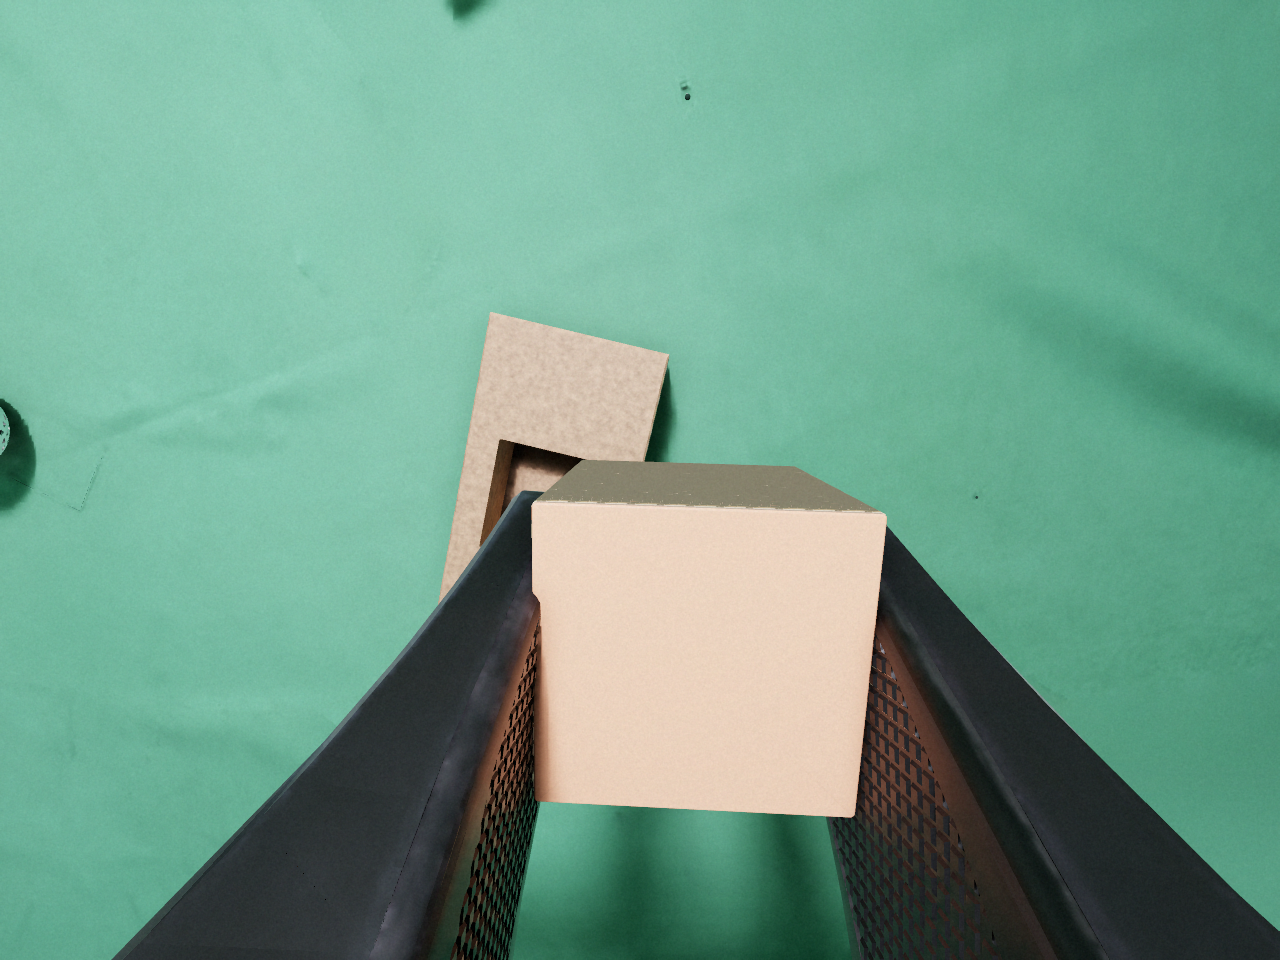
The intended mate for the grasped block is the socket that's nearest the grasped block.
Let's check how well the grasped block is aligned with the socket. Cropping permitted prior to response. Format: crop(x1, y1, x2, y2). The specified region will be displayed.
crop(340, 140, 1090, 890)
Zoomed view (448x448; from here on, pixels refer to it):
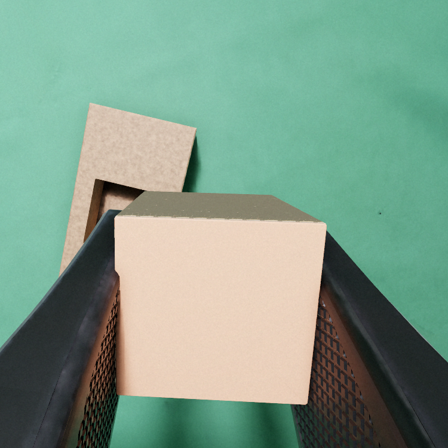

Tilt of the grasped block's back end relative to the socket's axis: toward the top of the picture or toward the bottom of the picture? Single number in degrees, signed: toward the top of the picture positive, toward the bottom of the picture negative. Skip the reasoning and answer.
0

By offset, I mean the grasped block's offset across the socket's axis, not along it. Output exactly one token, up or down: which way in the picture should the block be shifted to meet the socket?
down

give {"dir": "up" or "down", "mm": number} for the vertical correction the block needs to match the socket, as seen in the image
{"dir": "down", "mm": 8.8}

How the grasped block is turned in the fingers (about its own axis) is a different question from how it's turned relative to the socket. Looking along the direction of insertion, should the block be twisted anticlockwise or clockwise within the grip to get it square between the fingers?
clockwise

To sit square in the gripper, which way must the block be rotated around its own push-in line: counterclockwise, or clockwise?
It must be rotated clockwise, by 2 degrees.

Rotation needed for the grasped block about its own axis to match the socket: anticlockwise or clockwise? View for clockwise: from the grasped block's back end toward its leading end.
clockwise

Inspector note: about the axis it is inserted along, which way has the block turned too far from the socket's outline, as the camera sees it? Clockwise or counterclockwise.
counterclockwise

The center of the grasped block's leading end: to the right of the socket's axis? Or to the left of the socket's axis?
right

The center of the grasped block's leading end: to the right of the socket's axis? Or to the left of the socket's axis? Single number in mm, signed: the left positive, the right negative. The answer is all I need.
-37.9

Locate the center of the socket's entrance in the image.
(123, 219)

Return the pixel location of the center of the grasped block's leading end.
(205, 252)

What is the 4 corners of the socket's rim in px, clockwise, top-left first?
(95, 178), (164, 195), (149, 259), (82, 243)

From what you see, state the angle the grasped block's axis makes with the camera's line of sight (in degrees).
19 degrees

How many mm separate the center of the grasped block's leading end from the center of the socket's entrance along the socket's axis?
76.6 mm

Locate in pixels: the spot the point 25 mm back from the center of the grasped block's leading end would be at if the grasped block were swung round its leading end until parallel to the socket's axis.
(211, 300)

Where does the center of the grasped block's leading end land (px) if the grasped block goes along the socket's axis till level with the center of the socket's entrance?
(199, 202)

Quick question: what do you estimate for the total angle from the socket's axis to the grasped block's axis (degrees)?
1 degree
